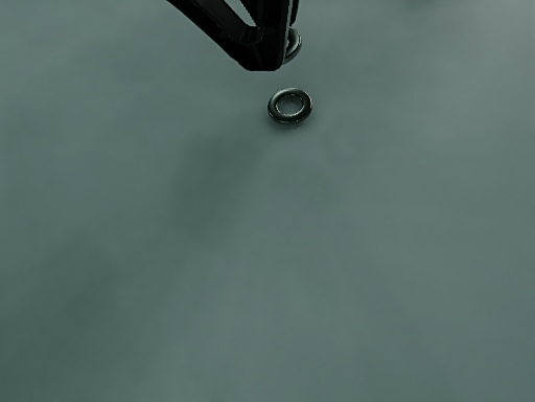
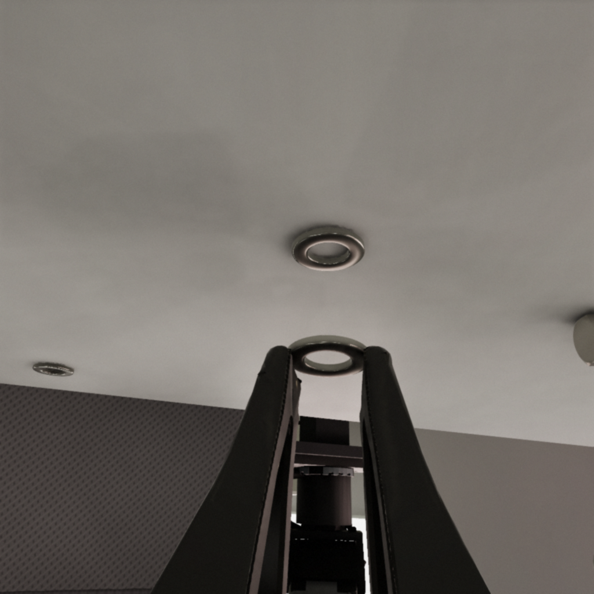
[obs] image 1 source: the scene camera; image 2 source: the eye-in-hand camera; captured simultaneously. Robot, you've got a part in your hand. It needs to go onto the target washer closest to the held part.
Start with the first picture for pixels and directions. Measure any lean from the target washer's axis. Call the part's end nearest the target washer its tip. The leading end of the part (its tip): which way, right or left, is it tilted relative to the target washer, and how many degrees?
Right, 7°
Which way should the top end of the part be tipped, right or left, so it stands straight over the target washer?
It should be tipped right.
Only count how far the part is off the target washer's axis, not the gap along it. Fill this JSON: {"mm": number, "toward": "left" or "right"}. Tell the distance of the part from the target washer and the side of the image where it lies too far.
{"mm": 2.6, "toward": "left"}
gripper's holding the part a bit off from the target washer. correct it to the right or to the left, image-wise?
to the right
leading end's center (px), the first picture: (275, 48)
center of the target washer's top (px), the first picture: (289, 104)
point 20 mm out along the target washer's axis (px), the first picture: (285, 68)
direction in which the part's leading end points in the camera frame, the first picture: [0.27, 0.44, 0.86]
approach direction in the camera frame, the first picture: [0.14, 0.44, 0.89]
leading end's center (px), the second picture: (328, 354)
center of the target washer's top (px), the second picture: (328, 254)
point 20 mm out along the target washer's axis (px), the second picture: (328, 323)
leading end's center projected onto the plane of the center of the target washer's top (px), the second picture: (327, 249)
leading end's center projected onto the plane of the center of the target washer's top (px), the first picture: (283, 104)
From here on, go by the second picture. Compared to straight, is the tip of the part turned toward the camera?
No
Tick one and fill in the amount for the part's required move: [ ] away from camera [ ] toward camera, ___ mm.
Away from camera, 2.7 mm
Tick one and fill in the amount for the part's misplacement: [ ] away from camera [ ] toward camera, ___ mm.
Toward camera, 2.7 mm
